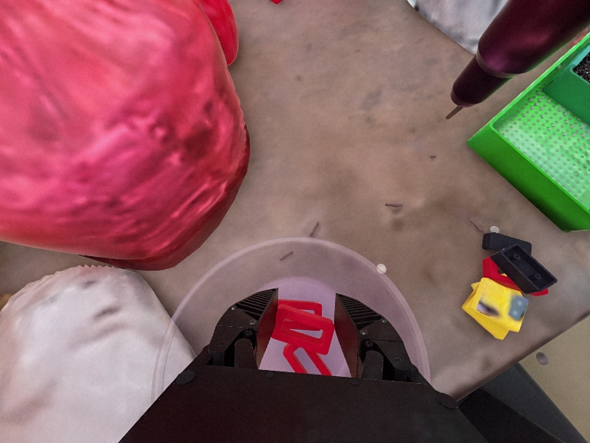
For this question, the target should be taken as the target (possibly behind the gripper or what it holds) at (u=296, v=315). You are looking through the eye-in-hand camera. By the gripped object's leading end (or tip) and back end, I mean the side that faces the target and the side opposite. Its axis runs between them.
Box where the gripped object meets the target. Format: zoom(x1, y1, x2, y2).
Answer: zoom(250, 270, 370, 390)
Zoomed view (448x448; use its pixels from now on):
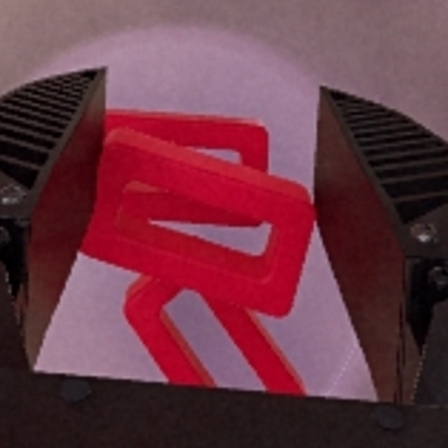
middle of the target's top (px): (175, 170)
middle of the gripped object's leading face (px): (196, 208)
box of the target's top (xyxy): [77, 112, 270, 231]
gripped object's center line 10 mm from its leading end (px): (196, 228)
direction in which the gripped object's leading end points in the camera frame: [0.04, 0.07, 1.00]
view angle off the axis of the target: 12°
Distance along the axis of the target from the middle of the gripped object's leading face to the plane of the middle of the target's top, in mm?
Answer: Unclear from nearly end-on: probably 15 to 37 mm. A side view would help.
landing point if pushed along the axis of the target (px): (193, 182)
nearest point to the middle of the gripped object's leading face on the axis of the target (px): (176, 195)
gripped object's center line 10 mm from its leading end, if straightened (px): (198, 222)
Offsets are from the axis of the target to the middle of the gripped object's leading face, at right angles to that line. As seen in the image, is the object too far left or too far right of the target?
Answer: Too far right
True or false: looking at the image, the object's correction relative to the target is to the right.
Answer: False
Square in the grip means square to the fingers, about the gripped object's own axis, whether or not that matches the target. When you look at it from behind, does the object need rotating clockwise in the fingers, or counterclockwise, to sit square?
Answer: counterclockwise
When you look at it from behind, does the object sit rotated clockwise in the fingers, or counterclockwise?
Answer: clockwise
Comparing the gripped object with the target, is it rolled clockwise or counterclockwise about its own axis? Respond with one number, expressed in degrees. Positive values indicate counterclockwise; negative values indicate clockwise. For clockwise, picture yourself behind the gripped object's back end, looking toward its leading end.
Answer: -13
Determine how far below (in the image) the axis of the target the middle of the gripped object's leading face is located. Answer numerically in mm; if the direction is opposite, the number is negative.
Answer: +3
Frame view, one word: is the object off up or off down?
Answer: down
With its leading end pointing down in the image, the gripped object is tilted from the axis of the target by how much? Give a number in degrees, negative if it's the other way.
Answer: -7
